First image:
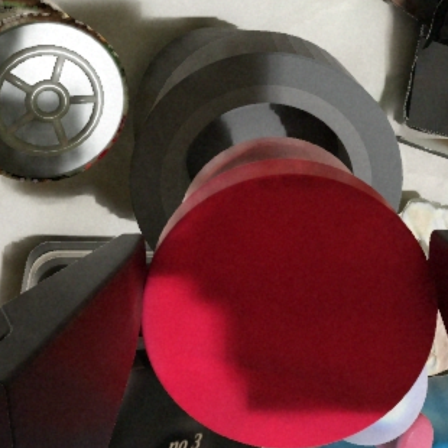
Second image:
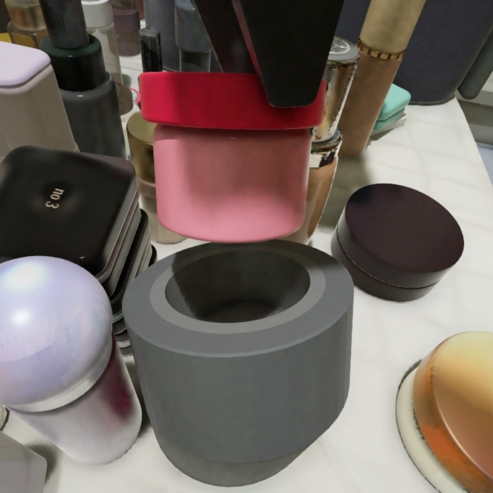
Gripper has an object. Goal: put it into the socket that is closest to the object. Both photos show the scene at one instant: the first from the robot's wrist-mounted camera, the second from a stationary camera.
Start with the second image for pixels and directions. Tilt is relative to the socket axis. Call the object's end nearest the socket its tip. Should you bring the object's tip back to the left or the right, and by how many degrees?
The right, 6°
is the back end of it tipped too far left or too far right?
right
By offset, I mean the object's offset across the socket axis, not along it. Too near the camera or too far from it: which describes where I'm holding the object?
Too near the camera.
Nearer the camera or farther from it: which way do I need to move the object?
Farther from it.
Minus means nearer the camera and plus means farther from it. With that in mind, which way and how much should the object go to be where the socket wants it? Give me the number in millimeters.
+0.7 mm
